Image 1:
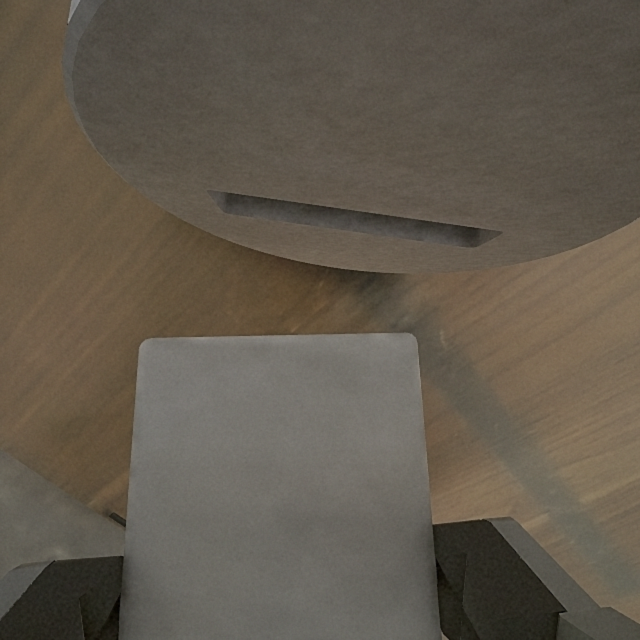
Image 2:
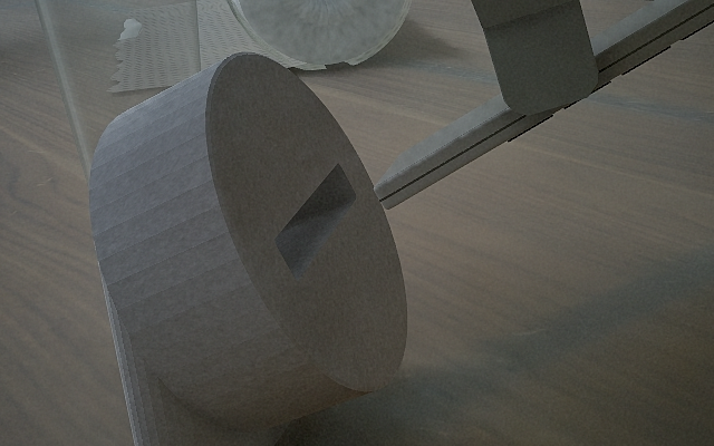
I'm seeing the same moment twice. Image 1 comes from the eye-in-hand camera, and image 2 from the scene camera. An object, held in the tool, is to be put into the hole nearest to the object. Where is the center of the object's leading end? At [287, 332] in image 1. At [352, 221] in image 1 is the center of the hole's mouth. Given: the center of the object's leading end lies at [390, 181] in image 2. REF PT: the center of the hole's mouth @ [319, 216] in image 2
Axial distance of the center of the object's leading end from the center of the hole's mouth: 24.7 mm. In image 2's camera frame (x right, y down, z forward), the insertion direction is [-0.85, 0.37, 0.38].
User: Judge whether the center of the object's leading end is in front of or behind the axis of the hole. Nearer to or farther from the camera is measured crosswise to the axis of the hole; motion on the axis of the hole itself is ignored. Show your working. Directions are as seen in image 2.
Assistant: Image 2: leading end at [390, 181], hole at [319, 216]
Image 1: leading end at [287, 332], hole at [352, 221]
Let g be the gap along the axis, d the offset away from image 2's camera, and s the offset downward in image 2
s ≈ -0.8 mm
In image 2 it looks 18.4 mm out along the axis: 0.91 g + 0.4 d = 18.4
In image 1 it looks -9.5 mm across the axis (right is positive): 0.96 d - 0.28 s = -9.5
Solving: g = 24.7 mm, d = -10.1 mm
So: In front
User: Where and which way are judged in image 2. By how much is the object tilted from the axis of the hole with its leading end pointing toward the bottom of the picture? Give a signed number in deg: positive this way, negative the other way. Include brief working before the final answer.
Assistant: Leading end at [390, 181]
50 mm back along its center line: [580, 71]
If it were straight, that would be at [589, 93]
The difference has a component of 24.9 px toward the top of the picture
At about 4.55 px/mm, that's 24.9 / 4.55 = 5.5 mm
Its tail end leans asin(5.5 / 50) = 6° that way, so its leading end points toward the bottom of the picture
So: 6
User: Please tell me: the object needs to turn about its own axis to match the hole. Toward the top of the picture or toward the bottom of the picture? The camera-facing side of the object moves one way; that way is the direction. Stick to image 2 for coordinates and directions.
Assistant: Down
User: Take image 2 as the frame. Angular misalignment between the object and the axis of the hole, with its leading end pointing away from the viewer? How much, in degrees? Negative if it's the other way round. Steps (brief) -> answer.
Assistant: If it were straight, the object would be seen about 71° from end-on
It's seen about 78° from end-on
Its tail end leans 78 - 71 = 7° away from the viewer, so its leading end points toward the viewer
So: -7
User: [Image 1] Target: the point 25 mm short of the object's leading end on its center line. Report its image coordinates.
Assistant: [286, 467]
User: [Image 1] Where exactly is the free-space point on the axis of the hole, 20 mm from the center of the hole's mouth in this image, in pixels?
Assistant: [339, 316]
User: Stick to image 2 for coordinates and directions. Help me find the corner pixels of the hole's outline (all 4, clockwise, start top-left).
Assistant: [338, 162], [357, 197], [297, 282], [273, 240]
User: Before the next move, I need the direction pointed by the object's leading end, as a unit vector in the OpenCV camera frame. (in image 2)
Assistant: [-0.84, 0.48, 0.26]
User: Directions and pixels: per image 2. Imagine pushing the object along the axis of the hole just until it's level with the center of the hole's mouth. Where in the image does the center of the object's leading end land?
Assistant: [303, 220]
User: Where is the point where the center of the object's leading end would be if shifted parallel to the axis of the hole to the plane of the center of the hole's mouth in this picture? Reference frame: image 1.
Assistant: [305, 209]
